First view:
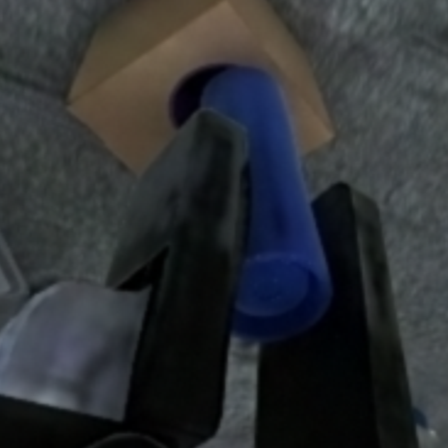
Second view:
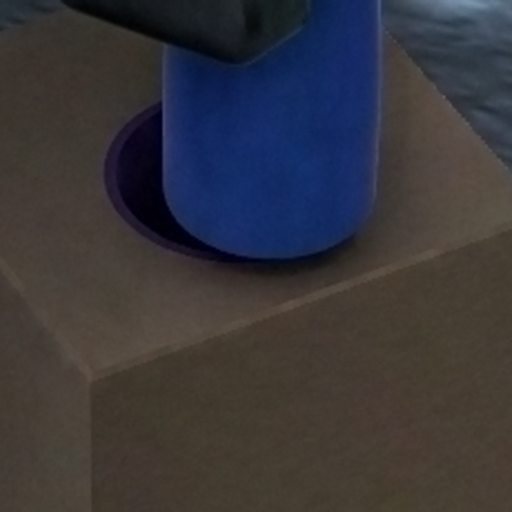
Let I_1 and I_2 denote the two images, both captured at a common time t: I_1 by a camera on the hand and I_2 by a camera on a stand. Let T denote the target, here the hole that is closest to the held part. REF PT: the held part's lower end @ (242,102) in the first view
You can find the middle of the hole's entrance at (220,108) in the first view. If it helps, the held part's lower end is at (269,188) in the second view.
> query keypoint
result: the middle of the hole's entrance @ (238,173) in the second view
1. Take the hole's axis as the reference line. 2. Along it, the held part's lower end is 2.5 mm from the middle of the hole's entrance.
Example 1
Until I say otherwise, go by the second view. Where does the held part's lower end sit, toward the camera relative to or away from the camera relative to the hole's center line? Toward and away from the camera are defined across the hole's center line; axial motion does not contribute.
toward
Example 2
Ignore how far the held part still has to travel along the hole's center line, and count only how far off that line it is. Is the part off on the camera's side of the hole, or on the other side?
the camera's side
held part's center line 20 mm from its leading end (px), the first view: (251,168)
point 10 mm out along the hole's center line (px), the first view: (221,138)
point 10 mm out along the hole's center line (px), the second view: (239,76)
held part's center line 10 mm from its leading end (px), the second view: (271,91)
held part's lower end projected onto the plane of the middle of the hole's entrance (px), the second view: (269,212)
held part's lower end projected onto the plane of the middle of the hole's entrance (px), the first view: (241,95)
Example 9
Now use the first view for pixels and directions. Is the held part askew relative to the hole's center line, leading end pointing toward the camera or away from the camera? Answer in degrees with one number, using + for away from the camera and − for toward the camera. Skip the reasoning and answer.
0
